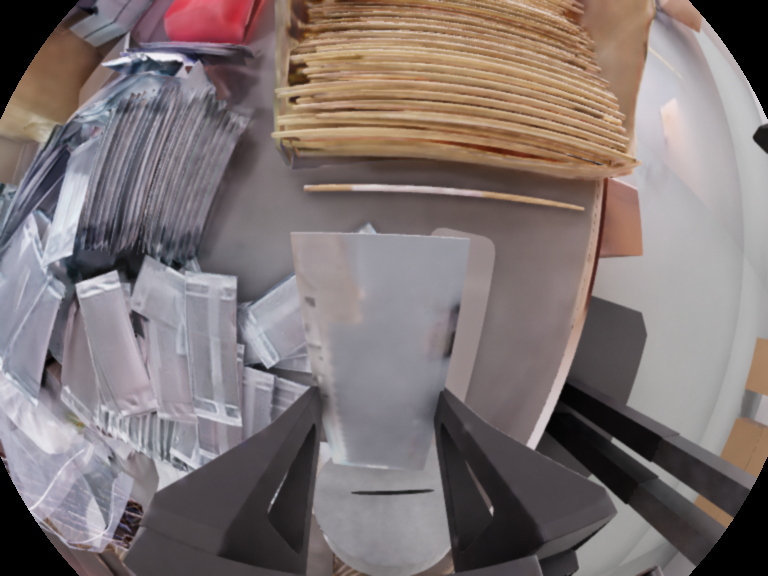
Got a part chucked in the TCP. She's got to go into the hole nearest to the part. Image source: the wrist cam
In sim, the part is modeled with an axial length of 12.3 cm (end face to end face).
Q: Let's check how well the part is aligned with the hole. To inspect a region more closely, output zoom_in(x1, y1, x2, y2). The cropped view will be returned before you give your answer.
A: zoom_in(160, 176, 560, 576)
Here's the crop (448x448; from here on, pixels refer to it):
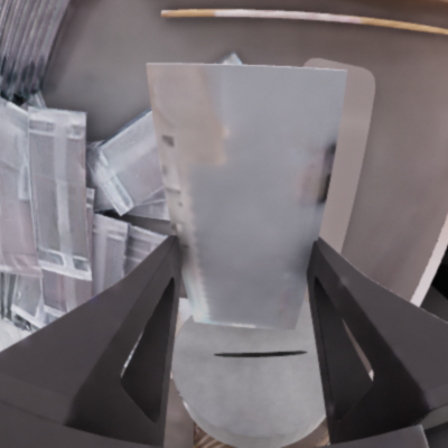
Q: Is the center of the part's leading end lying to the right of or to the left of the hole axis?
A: Left
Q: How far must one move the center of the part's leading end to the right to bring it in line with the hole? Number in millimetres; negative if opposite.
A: 8.8
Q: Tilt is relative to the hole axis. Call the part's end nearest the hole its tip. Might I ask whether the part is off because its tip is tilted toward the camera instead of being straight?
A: No
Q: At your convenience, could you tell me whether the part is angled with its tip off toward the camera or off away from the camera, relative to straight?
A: Away
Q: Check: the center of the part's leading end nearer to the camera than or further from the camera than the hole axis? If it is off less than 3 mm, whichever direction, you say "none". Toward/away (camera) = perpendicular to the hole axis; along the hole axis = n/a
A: none
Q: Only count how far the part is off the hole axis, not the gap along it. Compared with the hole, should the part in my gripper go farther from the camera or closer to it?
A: It should go closer to the camera.
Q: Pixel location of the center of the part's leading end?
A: (244,326)
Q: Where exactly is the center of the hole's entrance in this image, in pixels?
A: (260,354)
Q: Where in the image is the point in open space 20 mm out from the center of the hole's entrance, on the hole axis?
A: (262,336)
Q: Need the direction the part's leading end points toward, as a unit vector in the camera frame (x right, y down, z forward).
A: [-0.01, 0.88, 0.47]
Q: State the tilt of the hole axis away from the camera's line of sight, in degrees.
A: 27
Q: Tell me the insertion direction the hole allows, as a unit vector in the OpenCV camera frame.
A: [-0.01, 0.93, 0.37]
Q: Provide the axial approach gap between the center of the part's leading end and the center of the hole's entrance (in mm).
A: 26.1
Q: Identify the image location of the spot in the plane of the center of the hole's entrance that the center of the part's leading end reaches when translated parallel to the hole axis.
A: (244,351)
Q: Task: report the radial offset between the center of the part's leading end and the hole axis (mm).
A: 9.0
